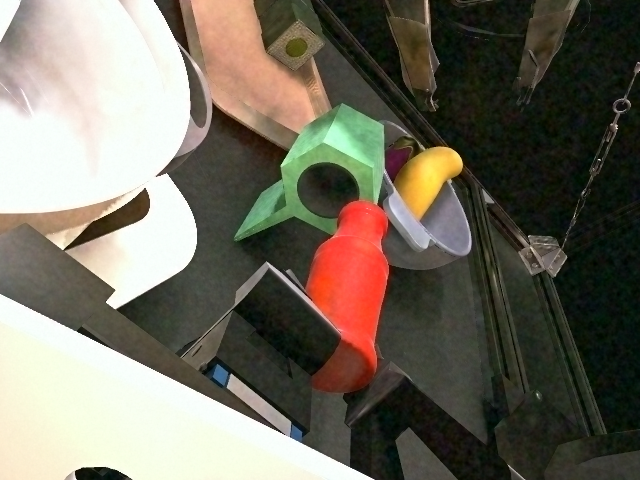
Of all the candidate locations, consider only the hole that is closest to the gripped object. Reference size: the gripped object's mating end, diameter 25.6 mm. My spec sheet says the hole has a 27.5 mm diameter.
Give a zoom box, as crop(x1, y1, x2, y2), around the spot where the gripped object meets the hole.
crop(220, 120, 530, 430)
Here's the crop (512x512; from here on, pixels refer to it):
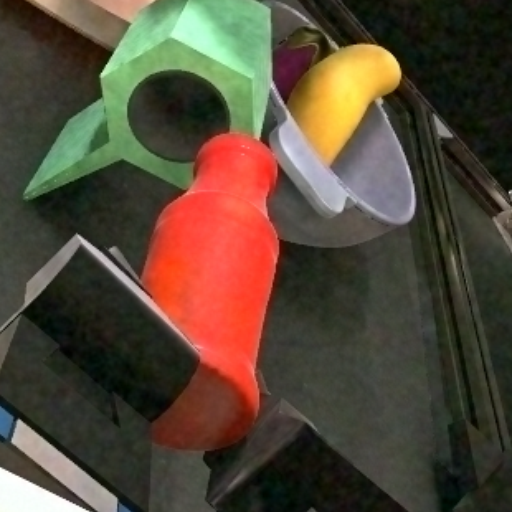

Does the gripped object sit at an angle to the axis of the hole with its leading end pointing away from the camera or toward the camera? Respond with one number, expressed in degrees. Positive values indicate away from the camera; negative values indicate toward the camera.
-6

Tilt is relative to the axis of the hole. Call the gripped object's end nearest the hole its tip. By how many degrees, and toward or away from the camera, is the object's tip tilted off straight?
6 degrees, toward the camera.

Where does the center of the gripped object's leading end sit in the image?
(237, 164)

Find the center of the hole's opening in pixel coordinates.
(178, 117)

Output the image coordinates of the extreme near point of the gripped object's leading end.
(248, 133)

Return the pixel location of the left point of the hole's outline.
(131, 103)

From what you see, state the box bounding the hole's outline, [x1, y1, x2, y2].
[131, 73, 226, 159]

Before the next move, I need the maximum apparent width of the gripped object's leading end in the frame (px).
81 px

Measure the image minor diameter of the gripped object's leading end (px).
64 px

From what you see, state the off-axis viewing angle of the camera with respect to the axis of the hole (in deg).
31°

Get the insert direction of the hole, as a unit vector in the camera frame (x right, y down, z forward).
[0.20, -0.56, 0.81]

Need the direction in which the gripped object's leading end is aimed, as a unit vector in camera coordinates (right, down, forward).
[0.23, -0.63, 0.74]

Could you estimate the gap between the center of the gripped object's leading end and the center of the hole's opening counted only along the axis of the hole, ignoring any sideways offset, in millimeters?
19.7 mm

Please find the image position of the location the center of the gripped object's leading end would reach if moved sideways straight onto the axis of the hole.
(164, 153)

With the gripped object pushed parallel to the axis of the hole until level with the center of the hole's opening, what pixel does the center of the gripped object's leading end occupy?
(246, 127)
